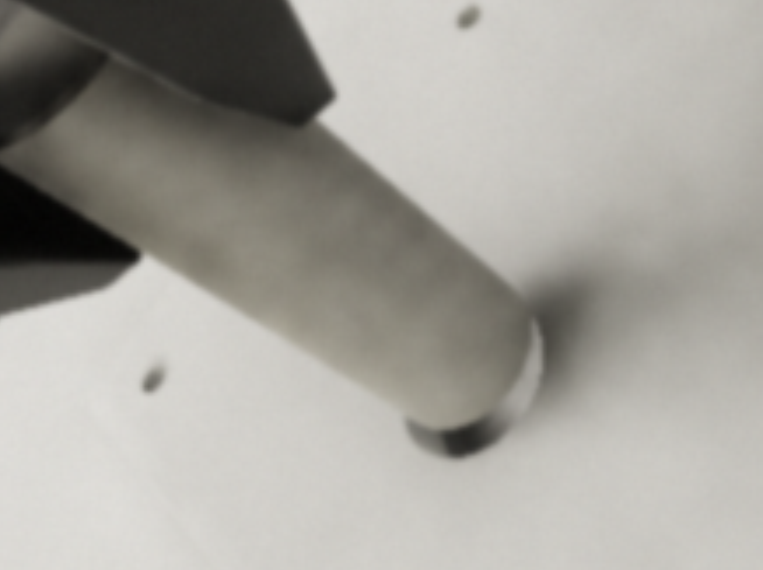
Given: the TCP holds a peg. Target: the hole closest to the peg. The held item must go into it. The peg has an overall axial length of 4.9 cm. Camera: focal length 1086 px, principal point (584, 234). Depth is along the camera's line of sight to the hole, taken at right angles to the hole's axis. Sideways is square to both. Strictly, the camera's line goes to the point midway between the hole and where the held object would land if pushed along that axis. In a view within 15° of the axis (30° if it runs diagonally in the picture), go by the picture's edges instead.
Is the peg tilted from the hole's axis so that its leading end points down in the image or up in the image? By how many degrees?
1° down
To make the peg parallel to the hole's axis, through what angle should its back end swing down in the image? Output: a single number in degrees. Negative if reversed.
1
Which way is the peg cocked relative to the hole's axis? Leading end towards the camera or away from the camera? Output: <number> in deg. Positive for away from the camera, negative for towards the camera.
-1
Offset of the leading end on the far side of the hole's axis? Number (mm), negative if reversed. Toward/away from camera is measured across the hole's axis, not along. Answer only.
-1.6
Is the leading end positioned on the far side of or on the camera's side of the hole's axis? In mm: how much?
1.6 mm to the camera's side
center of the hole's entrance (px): (470, 375)
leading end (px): (466, 354)
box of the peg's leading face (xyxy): [400, 282, 535, 431]
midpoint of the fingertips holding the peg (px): (193, 171)
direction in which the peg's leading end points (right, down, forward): [0.49, 0.50, 0.72]
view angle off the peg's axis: 45°
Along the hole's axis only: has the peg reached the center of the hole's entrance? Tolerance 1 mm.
no
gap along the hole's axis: 3.9 mm
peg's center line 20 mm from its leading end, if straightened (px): (332, 261)
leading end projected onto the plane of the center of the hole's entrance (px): (488, 369)
